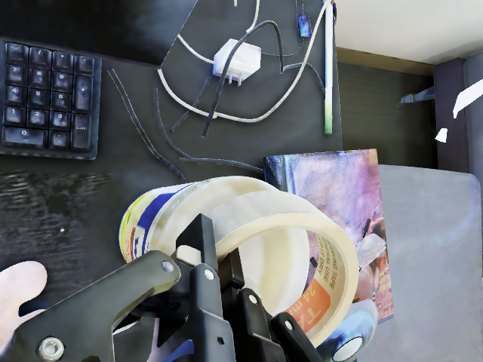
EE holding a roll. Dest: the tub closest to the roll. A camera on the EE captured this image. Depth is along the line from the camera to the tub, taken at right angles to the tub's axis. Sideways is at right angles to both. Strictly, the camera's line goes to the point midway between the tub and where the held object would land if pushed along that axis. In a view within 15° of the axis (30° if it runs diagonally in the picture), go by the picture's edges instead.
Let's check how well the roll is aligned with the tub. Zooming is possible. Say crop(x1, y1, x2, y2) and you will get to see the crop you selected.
crop(70, 92, 340, 362)
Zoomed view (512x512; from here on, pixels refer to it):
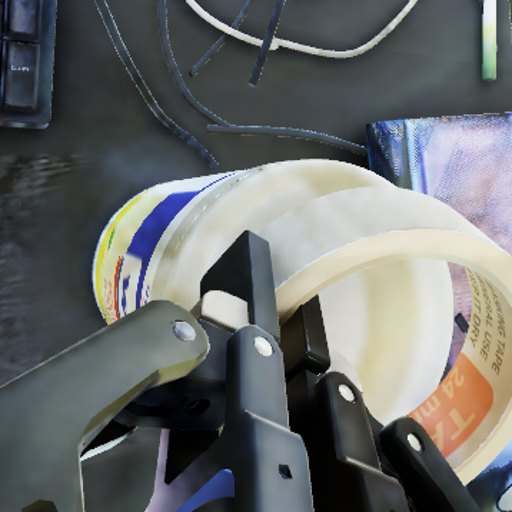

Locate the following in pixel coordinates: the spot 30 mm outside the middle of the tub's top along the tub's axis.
(369, 335)

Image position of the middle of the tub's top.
(325, 319)

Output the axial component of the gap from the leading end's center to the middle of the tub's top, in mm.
20.7 mm

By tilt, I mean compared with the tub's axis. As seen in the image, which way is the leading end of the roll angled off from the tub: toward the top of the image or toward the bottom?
top

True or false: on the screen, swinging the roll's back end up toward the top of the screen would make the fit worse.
False

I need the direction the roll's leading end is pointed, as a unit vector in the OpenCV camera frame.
[-0.29, -0.32, 0.90]

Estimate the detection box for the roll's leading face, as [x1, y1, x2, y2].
[197, 185, 495, 463]

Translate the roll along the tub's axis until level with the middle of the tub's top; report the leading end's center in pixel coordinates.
(326, 323)
